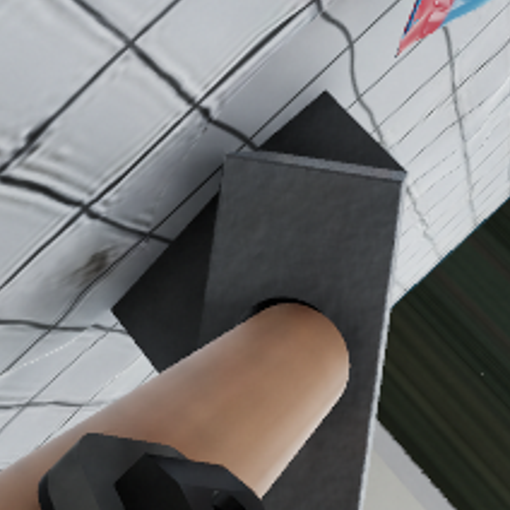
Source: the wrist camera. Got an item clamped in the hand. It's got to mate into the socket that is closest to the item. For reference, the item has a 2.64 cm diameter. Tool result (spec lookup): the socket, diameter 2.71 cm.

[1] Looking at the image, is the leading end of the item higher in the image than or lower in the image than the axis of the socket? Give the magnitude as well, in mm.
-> Lower, 0.1 mm
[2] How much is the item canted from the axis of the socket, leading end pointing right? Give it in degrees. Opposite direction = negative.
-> 6
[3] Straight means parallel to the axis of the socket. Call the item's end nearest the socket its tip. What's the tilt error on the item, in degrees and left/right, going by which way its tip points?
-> 6° right
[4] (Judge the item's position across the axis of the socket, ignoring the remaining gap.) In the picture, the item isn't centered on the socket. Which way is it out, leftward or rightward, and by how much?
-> Rightward, 2.7 mm
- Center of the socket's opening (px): (285, 354)
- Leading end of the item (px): (293, 359)
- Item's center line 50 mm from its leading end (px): (230, 416)
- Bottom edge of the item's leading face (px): (294, 417)
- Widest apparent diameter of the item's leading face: 118 px
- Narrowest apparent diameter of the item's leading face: 107 px
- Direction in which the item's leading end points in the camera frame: [0.34, 0.07, 0.94]
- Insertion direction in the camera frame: [0.25, 0.07, 0.97]
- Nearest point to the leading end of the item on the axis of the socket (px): (282, 358)
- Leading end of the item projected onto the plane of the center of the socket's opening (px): (296, 355)
